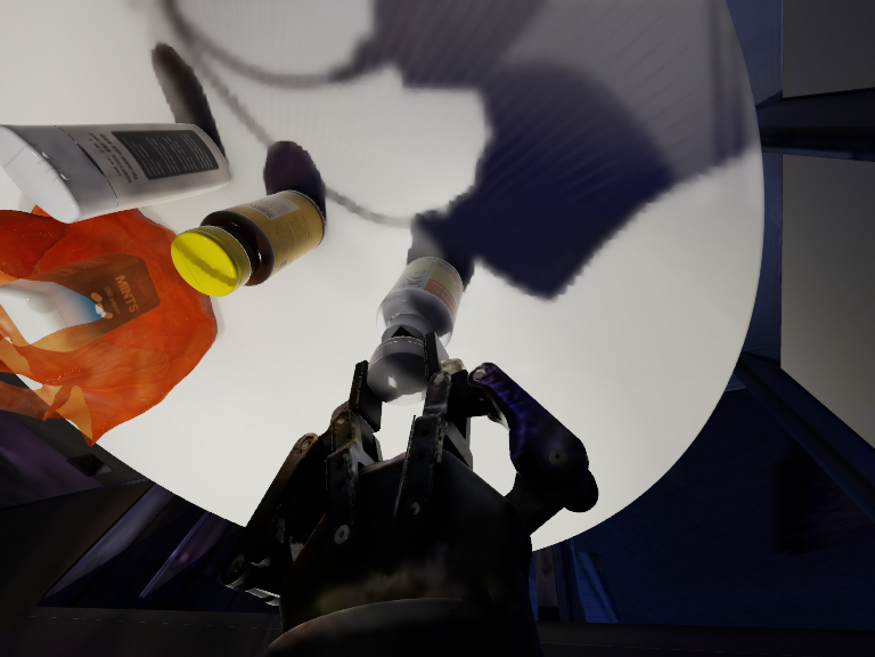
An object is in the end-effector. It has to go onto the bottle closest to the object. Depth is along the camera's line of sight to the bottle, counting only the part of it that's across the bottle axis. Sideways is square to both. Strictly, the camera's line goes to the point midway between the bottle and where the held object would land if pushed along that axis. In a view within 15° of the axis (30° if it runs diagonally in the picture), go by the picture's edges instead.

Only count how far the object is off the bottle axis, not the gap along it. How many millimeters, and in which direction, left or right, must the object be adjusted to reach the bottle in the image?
2.9 mm, left

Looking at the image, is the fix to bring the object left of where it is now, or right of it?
The fix is to bring it left.

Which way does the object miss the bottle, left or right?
right

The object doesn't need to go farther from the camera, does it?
Yes, it does.

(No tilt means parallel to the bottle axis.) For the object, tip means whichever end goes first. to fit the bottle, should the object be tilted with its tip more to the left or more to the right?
right

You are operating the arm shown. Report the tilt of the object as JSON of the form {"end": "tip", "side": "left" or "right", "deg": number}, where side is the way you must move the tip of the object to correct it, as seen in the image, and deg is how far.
{"end": "tip", "side": "right", "deg": 14}

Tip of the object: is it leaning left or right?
Left.
